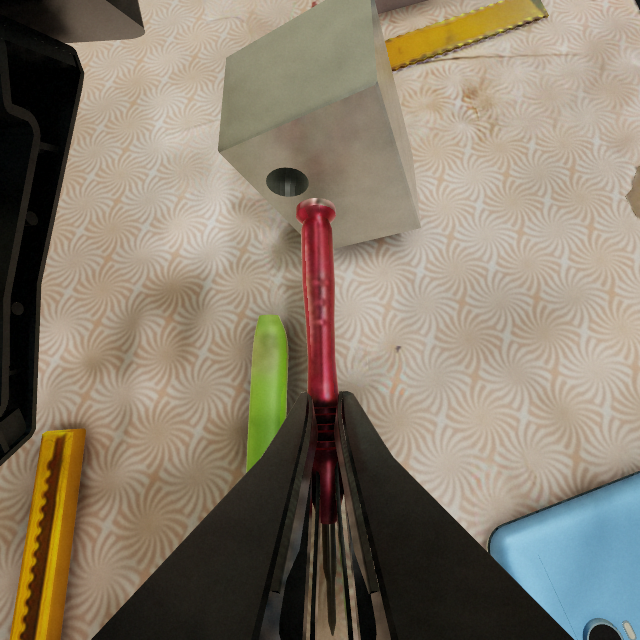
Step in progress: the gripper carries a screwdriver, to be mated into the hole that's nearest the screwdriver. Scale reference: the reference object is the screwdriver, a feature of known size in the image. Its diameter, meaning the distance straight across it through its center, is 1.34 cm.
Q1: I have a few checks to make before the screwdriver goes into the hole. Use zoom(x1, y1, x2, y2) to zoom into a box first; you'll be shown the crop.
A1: zoom(230, 130, 430, 330)
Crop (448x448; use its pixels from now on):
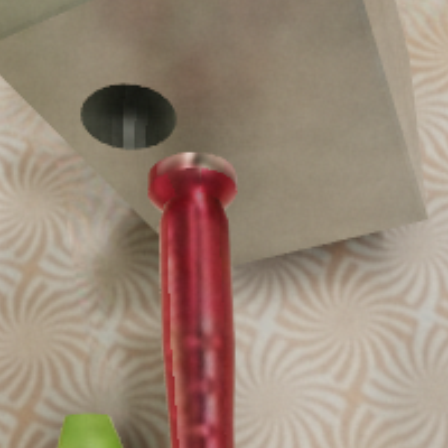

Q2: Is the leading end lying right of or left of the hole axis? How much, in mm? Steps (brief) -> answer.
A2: Leading end at [191, 172], hole at [128, 118]
Gap along the axis ≈ 8.1 mm
Pushed straight in, it lands at [191, 127]
Its miss has a component of 62.5 px right
Scale that way ≈ 6.52 px/mm
Offset = 62.5 / 6.52 = 9.6 mm
=> 9.6 mm right

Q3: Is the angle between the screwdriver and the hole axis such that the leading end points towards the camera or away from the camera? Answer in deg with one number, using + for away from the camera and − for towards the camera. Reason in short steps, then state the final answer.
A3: If it were straight, the screwdriver would be seen about 55° from end-on
It's seen about 57° from end-on
Its rear end leans 57 - 55 = 2° away from the camera, so its leading end points towards the camera
=> -2

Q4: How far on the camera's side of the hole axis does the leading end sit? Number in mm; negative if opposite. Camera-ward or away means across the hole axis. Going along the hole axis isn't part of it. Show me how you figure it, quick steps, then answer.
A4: Leading end at [191, 172], hole at [128, 118]
Gap along the axis ≈ 8.1 mm
Pushed straight in, it lands at [191, 127]
Its miss has a component of 7.2 px away from the camera
Scale that way ≈ 4.43 px/mm
Offset = 7.2 / 4.43 = 1.6 mm
=> -1.6

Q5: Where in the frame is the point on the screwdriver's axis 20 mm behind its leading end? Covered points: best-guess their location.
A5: [196, 295]

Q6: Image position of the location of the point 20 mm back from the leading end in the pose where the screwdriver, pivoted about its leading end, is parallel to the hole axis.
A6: [193, 292]

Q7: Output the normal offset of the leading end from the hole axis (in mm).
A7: 9.7
